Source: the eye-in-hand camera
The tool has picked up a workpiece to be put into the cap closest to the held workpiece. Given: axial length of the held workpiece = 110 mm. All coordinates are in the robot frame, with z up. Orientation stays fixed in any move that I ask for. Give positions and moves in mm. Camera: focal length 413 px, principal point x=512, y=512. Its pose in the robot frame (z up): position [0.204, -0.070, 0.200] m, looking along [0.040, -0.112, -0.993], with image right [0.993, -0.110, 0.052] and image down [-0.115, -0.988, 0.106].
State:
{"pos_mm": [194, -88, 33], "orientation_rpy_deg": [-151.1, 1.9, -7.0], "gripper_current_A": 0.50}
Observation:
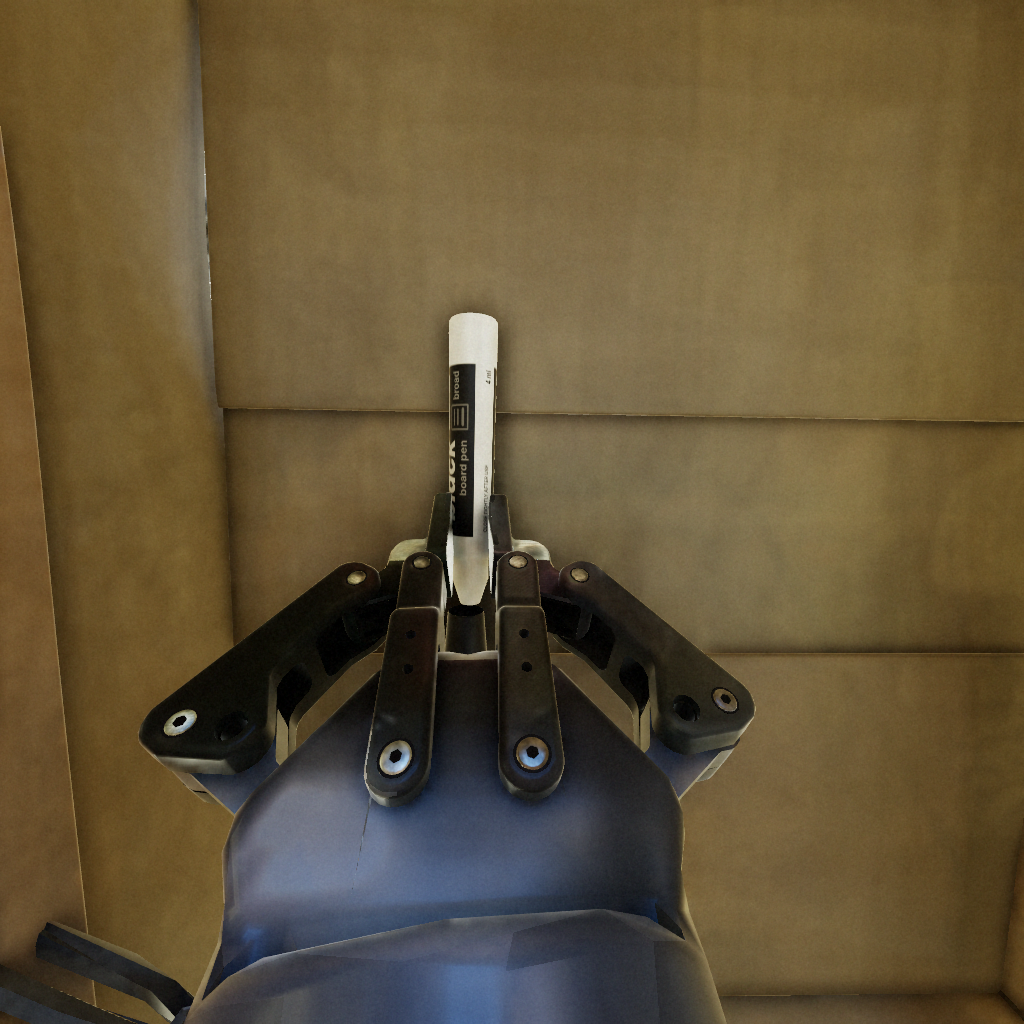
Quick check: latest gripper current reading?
0.50 A
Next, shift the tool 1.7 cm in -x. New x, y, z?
[177, -88, 33]
